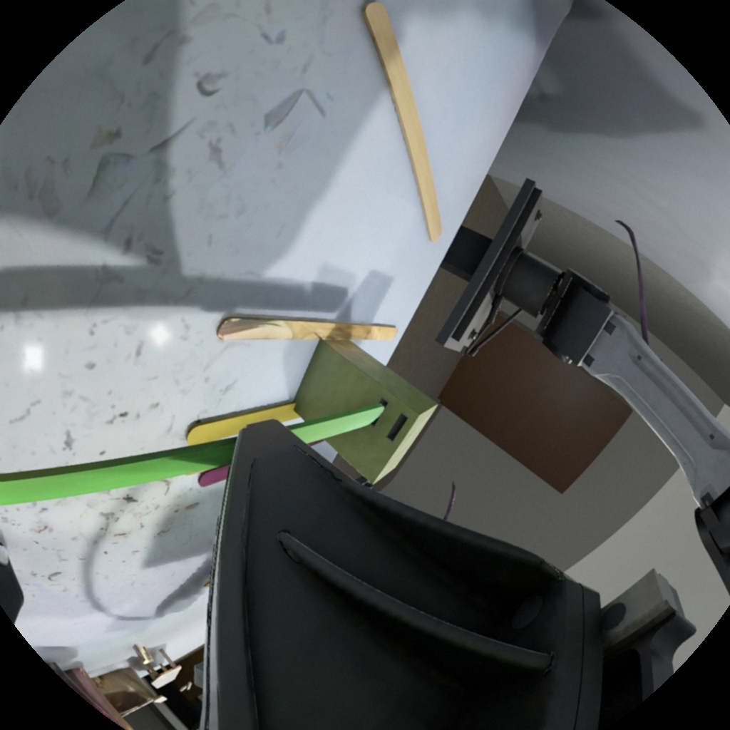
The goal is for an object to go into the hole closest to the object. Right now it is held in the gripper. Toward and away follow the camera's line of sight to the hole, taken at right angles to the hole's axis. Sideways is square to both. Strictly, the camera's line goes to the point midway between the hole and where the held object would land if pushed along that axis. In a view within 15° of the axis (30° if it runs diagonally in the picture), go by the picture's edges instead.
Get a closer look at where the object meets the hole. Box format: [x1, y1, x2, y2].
[300, 360, 420, 480]
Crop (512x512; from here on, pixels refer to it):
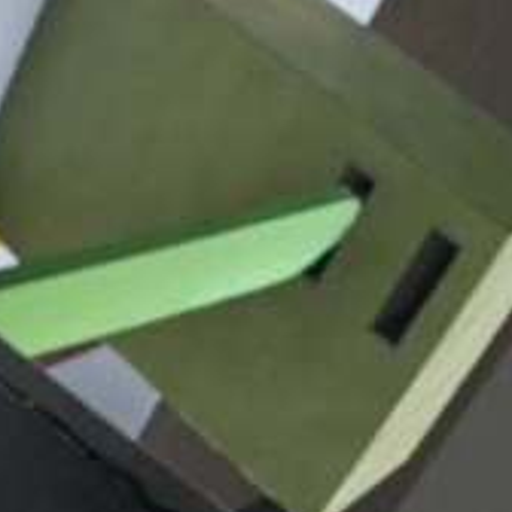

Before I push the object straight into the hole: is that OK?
No. Tilt the object's rear end 4 degrees toward the bottom of the picture, pivoting on its leading end. Roll it 10 degrees anticlockwise, as seen from its rear end. Move the object 2.9 mm away from the viewer. Then guide it straight in.
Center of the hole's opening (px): (332, 224)
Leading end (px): (334, 226)
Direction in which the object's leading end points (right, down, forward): [0.57, -0.02, 0.82]
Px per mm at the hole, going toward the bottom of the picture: 9.6

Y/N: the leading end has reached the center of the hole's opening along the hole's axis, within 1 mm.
No
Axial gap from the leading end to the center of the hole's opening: 4.5 mm
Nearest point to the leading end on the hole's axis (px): (310, 233)
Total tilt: 4 degrees
